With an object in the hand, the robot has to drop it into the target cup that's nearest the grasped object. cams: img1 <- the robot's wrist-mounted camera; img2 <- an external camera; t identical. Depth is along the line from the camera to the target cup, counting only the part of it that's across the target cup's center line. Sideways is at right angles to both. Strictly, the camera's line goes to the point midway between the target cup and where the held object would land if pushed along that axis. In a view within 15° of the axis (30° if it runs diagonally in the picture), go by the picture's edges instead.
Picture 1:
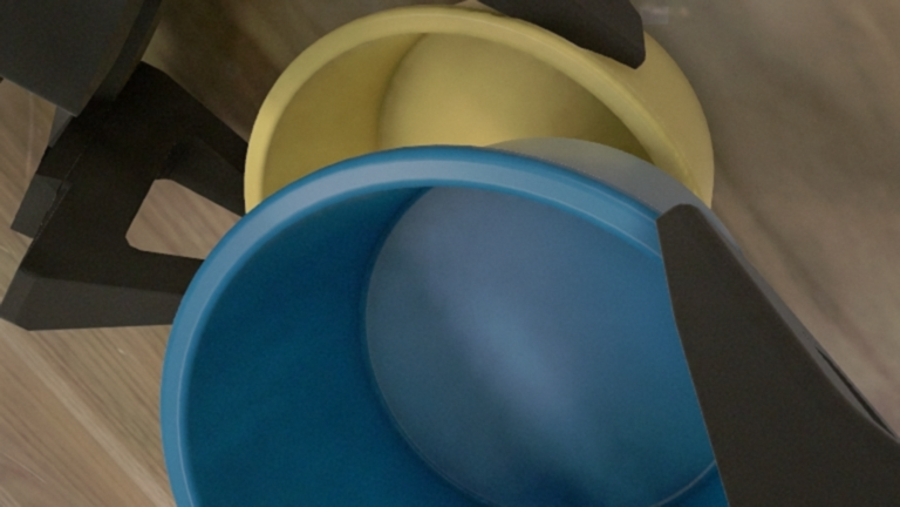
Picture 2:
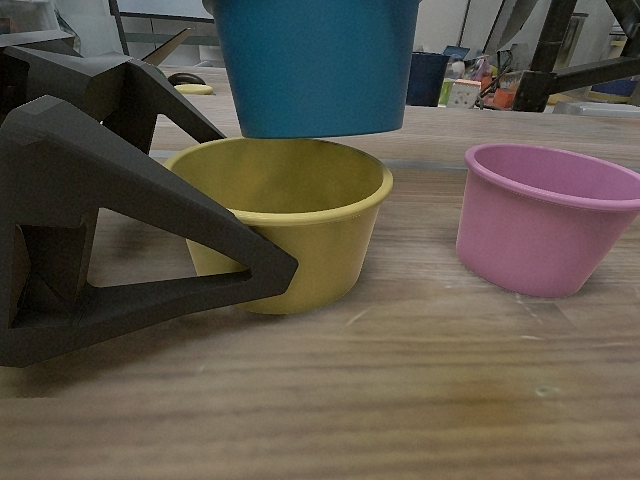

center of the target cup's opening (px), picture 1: (456, 262)
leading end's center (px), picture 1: (552, 337)
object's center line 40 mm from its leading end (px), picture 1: (482, 462)
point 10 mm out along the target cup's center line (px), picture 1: (433, 290)
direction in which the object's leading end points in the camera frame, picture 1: [0.32, -0.30, 0.90]
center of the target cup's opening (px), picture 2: (279, 165)
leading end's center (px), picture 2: (321, 131)
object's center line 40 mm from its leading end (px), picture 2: (316, 22)
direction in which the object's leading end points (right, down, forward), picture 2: [0.05, 0.93, 0.35]
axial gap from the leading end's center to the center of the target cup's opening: 11 mm
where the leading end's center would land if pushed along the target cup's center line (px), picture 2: (320, 156)
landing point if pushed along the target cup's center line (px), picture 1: (571, 303)
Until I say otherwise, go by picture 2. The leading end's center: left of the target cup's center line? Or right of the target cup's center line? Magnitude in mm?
right, 17 mm
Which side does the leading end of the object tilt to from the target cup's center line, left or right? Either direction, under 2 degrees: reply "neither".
right
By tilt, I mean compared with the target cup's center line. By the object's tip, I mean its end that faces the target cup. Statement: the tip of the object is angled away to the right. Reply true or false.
true
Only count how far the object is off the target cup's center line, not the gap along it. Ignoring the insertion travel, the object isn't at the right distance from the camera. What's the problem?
It's too far from the camera.
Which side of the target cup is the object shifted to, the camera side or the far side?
The far side, 14 mm.
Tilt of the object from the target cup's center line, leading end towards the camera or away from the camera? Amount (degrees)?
towards, 11 degrees
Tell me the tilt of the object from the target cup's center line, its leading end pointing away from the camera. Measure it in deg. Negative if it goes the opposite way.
-11
